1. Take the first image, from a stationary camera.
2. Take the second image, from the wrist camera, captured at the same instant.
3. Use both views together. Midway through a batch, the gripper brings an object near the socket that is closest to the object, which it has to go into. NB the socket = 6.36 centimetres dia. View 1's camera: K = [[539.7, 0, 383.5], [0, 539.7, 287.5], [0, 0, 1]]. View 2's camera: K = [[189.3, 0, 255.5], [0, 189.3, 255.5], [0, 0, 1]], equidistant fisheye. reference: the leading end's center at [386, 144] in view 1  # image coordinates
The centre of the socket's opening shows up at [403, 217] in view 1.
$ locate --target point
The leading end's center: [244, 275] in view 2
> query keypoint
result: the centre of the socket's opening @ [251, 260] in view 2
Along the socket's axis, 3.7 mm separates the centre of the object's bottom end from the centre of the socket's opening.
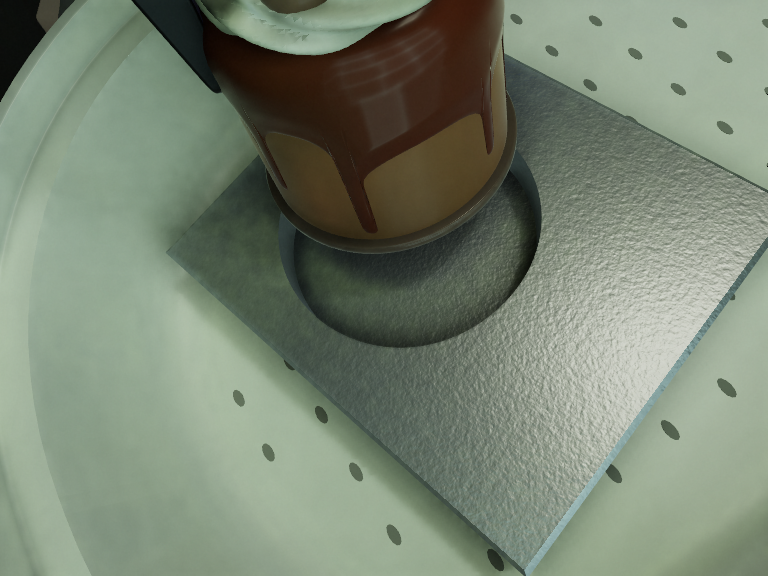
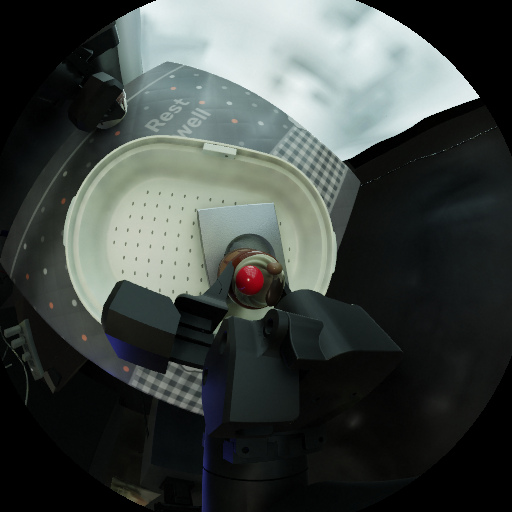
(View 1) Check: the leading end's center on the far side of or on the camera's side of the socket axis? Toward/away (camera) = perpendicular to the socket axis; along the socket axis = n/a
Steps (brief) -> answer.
View 1: leading end at [386, 144], socket at [403, 217]
View 2: leading end at [244, 275], socket at [251, 260]
Let g be the gap along the axis, d the offset away from view 1's camera, and s the offset to the right in view 1
s ≈ 0.9 mm
In view 1 it looks 18.3 mm out along the axis: 0.47 g + 0.88 d - 0.01 s = 18.3
In view 2 it looks -9.4 mm out along the axis: 0.31 g - 0.53 d - 0.79 s = -9.4
Solving: g = 3.9 mm, d = 18.7 mm
=> Far side

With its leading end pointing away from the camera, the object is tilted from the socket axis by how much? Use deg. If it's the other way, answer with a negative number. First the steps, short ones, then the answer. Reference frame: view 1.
Leading end at [386, 144]
30 mm back along its center line: [358, 45]
If it were straight, that would be at [362, 55]
The difference has a component of 11.2 px away from the camera
At about 3.96 px/mm, that's 11.2 / 3.96 = 2.8 mm
Its rear end leans asin(2.8 / 30) = 5° that way, so its leading end points towards the camera
=> -5
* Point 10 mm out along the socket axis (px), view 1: [397, 197]
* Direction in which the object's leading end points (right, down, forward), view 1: [0.19, 0.41, 0.89]
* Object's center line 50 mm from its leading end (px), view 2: [258, 281]
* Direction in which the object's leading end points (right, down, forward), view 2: [-0.30, -0.02, 0.95]
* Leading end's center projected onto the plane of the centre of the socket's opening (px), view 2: [243, 274]
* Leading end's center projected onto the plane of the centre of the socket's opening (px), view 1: [389, 152]

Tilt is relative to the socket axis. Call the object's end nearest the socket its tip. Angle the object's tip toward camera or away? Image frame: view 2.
toward

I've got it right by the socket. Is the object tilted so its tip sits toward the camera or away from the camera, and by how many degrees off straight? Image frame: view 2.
Tip away from the camera, 2°
